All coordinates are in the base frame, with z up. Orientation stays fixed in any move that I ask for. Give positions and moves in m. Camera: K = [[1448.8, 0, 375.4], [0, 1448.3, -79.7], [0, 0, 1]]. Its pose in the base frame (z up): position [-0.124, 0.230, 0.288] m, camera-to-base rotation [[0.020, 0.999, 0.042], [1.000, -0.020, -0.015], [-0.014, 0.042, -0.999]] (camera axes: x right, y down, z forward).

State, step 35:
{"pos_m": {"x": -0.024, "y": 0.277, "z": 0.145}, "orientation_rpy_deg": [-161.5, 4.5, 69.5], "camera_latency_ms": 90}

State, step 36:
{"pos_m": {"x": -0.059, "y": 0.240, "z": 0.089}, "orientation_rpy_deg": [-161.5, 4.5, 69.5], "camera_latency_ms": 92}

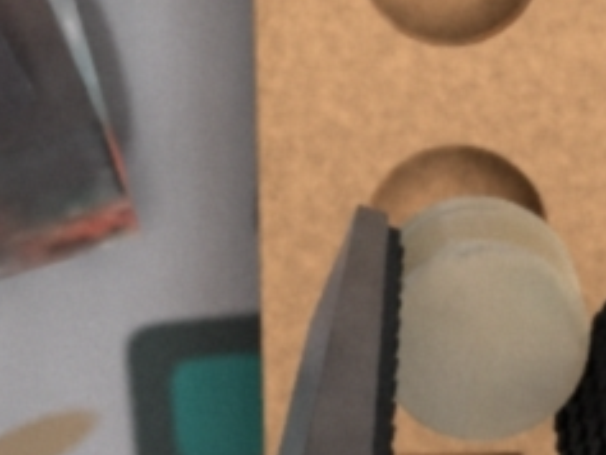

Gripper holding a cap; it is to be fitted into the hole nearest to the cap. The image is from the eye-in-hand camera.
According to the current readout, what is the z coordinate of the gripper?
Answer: 0.089 m

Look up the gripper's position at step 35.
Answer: {"x": -0.024, "y": 0.277, "z": 0.145}

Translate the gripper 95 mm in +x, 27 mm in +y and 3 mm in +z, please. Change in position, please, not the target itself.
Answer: {"x": 0.095, "y": 0.027, "z": 0.003}
